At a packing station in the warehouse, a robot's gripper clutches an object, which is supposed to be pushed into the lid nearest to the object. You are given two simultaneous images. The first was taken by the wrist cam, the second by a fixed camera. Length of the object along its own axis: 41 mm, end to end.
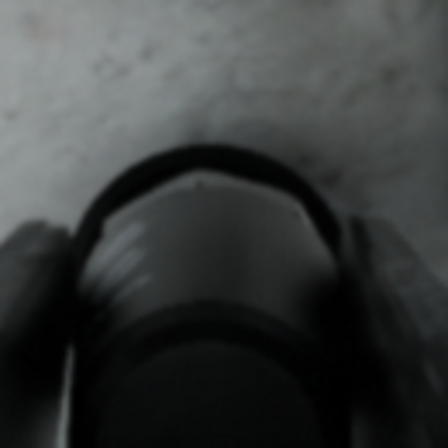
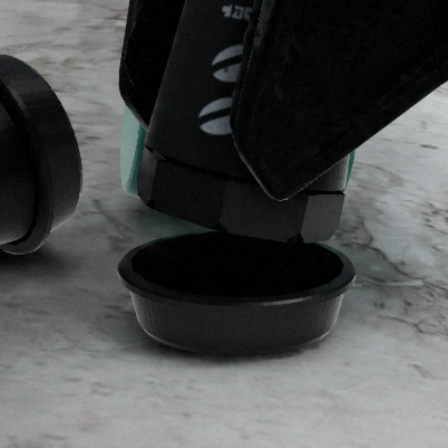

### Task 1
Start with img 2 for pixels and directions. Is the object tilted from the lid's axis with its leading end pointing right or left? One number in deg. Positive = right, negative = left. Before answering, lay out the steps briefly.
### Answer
Leading end at [235, 215]
10 mm back along its center line: [248, 152]
If it were straight, that would be at [235, 152]
The difference has a component of 12.9 px right
At about 6.7 px/mm, that's 12.9 / 6.7 = 1.9 mm
Its rear end leans asin(1.9 / 10) = 11° that way, so its leading end points left
Final answer: -11
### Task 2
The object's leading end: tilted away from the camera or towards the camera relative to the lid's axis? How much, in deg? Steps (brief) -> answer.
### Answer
If it were straight, the object would be seen about 74° from end-on
It's seen about 80° from end-on
Its rear end leans 80 - 74 = 6° away from the camera, so its leading end points towards the camera
Final answer: towards, 6 deg
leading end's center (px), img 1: [212, 295]
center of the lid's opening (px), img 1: [209, 293]
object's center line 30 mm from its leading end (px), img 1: [210, 400]
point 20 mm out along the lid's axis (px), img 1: [208, 314]
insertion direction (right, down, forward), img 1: [-0.01, 0.14, 0.99]
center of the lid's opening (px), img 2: [238, 262]
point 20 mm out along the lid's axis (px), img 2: [240, 136]
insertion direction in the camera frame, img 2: [-0.08, 0.94, 0.33]
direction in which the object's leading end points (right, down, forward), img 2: [-0.25, 0.95, 0.20]
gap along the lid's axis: 7.6 mm
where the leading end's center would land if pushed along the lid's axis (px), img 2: [234, 262]
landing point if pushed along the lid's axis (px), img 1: [212, 288]
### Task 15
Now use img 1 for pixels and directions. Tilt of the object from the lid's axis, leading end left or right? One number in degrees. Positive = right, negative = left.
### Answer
0
